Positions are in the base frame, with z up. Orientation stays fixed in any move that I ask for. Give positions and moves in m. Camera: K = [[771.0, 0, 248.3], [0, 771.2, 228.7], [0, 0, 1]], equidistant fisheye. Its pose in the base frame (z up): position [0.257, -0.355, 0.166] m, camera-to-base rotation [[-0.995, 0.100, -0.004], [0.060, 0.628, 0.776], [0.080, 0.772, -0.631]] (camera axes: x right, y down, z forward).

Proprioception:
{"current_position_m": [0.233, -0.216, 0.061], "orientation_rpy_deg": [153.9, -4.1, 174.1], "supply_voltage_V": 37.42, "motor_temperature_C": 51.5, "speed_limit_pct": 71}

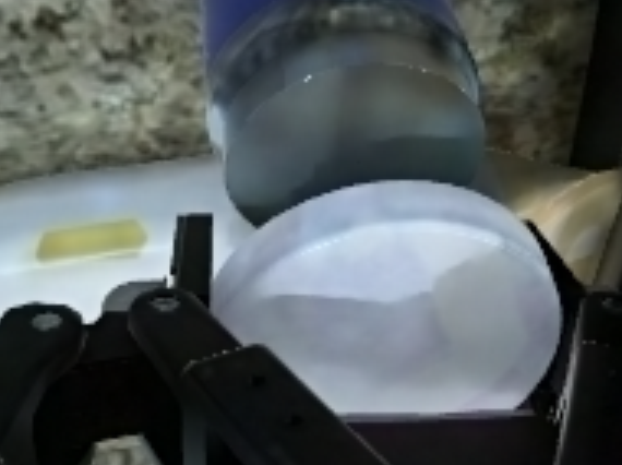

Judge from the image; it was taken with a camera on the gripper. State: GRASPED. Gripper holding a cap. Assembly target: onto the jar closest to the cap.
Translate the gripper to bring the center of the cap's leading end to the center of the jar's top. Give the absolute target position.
[0.230, -0.217, 0.022]
